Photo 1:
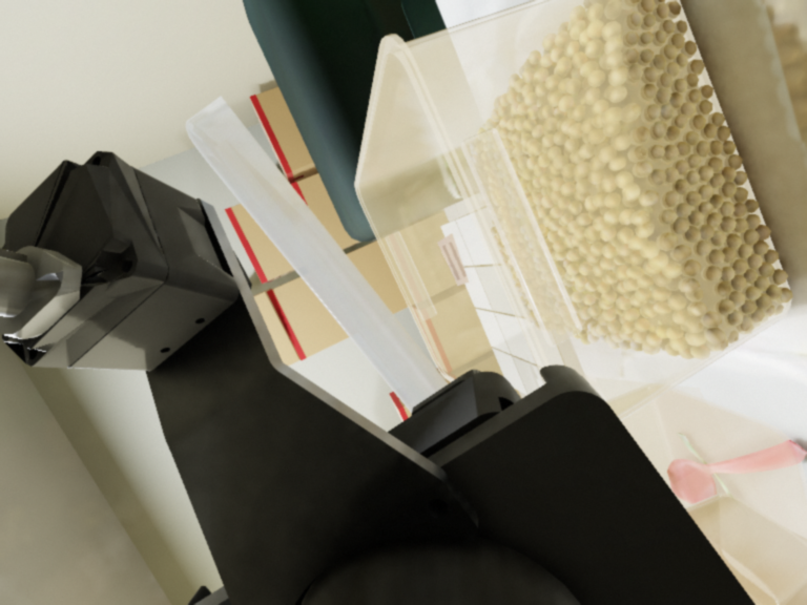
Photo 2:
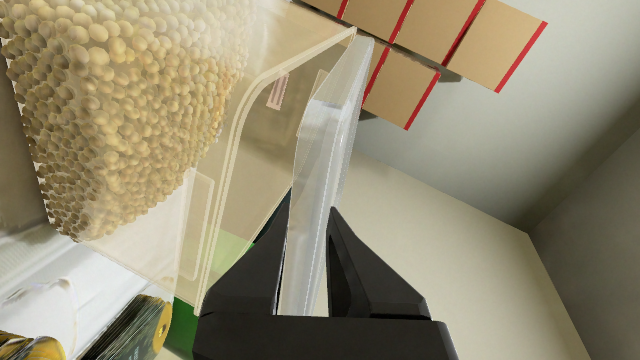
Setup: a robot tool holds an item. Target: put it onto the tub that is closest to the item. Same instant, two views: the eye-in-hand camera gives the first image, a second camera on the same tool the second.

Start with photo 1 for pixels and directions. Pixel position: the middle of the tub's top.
(425,275)
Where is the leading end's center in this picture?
(377,295)
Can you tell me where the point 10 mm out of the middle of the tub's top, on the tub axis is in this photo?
(413,281)
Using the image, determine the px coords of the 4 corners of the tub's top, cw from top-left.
(385,8), (594,479), (439,375), (353,189)
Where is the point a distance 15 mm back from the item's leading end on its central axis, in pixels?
(361,308)
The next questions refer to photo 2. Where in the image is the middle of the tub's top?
(288,155)
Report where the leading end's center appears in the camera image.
(322,175)
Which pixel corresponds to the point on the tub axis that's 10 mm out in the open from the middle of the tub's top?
(297,159)
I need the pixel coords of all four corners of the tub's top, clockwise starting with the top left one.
(245,86), (360,24), (300,174), (193,326)
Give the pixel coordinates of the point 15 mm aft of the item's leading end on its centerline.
(338,179)
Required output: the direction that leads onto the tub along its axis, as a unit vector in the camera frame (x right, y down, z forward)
[-0.89, -0.45, 0.04]
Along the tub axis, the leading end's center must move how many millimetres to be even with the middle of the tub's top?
39 mm
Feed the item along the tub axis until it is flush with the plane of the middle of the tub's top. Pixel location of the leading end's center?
(286,157)
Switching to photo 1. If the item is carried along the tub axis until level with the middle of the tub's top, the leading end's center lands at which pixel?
(424,273)
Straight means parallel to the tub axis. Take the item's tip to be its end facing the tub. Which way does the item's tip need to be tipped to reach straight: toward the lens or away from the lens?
Away from the lens, by 6°.
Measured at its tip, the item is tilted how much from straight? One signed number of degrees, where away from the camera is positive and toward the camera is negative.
-6°
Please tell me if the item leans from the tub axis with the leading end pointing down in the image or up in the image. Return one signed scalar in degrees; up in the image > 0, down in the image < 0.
+13
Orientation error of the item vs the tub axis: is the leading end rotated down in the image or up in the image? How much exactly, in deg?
up, 13°
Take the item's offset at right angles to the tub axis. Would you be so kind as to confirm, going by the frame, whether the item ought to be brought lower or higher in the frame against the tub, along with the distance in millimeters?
Lower, 2 mm
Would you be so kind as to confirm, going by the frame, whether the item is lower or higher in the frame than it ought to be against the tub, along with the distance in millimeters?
Higher, 2 mm
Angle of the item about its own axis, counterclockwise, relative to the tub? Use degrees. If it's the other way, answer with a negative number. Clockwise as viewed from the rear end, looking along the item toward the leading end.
-1
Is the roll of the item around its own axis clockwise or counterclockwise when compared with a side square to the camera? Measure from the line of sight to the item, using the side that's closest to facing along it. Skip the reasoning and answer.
clockwise
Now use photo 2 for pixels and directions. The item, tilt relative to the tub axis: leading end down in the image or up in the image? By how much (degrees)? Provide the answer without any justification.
down, 14°
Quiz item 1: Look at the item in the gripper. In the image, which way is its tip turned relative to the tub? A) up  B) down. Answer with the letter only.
B
